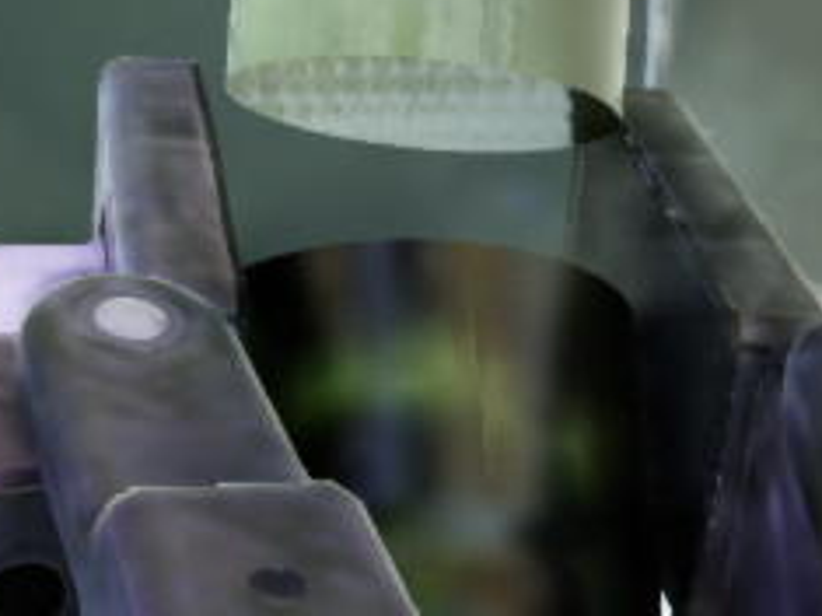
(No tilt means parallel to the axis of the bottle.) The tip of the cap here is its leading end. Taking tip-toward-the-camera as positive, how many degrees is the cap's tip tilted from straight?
-14 degrees
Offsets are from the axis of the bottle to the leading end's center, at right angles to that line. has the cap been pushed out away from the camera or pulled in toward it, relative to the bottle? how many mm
pushed out away from the camera, 2.2 mm
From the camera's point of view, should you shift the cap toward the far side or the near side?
The near side
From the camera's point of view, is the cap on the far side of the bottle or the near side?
The far side
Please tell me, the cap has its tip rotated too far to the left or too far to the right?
Too far to the left.
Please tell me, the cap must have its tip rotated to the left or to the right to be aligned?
To the right.
